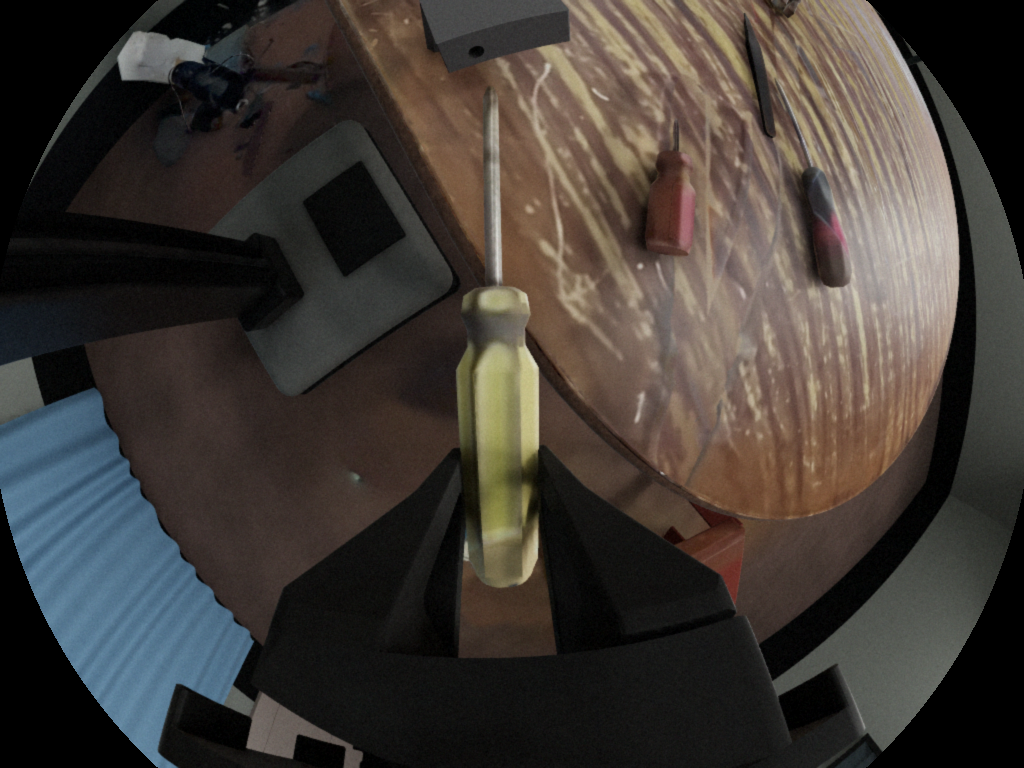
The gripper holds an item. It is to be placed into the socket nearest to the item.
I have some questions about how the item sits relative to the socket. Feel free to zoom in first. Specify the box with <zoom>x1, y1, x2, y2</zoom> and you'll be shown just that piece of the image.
<zoom>420, 30, 580, 190</zoom>
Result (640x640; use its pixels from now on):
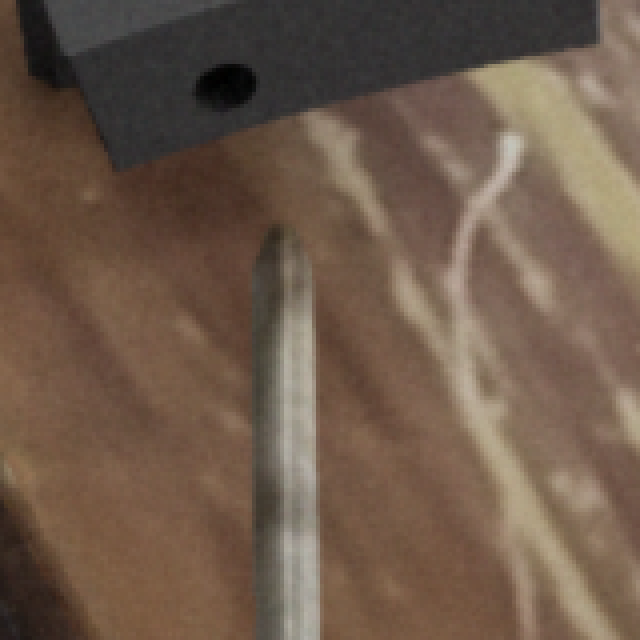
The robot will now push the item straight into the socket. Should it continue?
Not yet. Tilt the item's tail end 17.2 degrees to the right and 8.3 degrees nearer to the camera, pivoting on its leading end. Move the item 1 mm to the right and 2 mm nearer to the camera. Then guide it straight in.
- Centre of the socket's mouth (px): (225, 87)
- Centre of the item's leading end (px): (281, 226)
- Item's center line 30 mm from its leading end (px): (283, 527)
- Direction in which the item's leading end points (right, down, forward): [-0.02, -0.99, -0.17]
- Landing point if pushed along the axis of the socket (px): (224, 103)
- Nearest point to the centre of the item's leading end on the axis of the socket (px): (283, 208)
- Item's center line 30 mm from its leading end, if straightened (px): (388, 471)
